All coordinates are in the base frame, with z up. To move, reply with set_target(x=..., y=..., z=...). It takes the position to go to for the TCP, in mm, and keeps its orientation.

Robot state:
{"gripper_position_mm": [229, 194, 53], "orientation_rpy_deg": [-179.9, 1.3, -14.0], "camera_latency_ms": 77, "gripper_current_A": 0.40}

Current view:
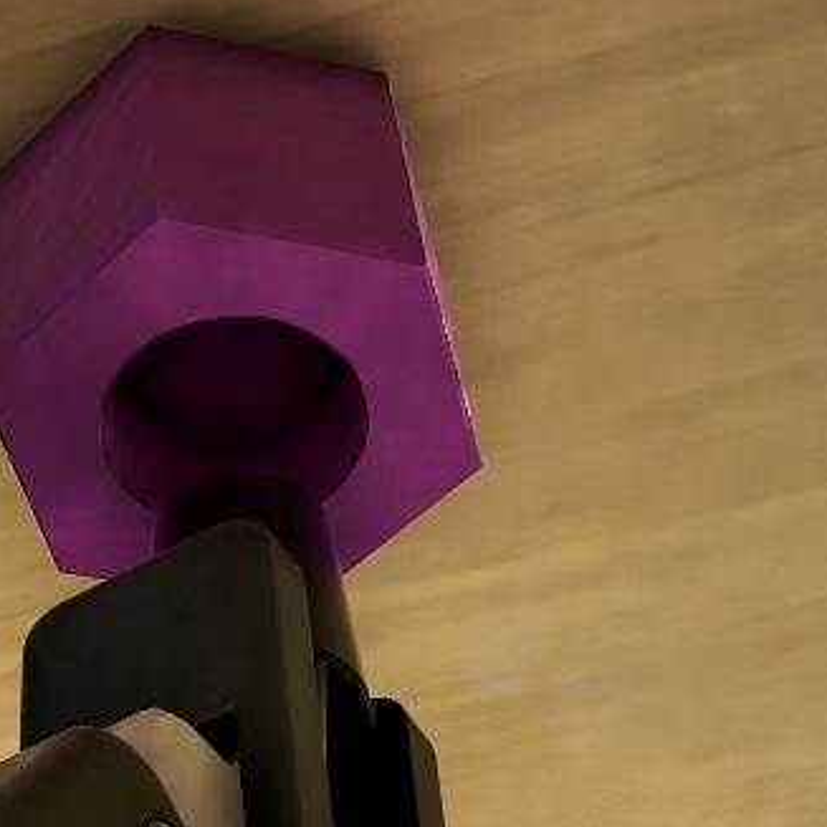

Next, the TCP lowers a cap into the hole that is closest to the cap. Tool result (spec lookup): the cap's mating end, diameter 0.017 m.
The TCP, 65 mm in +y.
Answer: set_target(x=229, y=259, z=53)
